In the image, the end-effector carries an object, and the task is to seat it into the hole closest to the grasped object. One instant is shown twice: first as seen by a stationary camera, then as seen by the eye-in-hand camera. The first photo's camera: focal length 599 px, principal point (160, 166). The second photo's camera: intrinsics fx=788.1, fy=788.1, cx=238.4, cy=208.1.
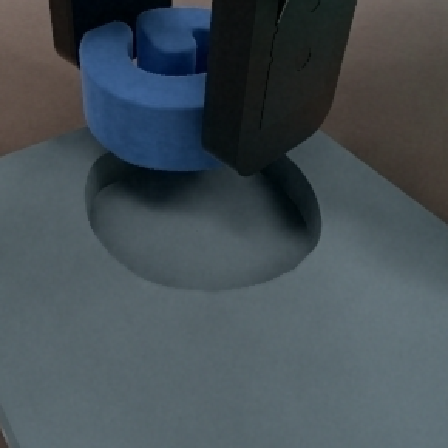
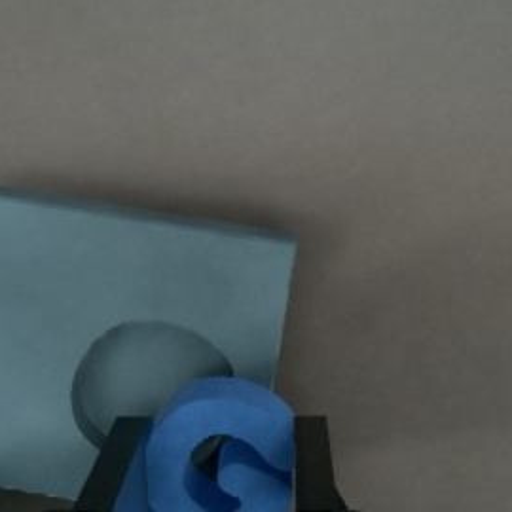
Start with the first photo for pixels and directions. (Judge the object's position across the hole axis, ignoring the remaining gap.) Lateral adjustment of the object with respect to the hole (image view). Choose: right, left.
Right
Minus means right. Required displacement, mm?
-4 mm
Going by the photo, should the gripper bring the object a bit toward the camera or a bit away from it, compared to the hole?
A bit toward the camera, 18 mm.
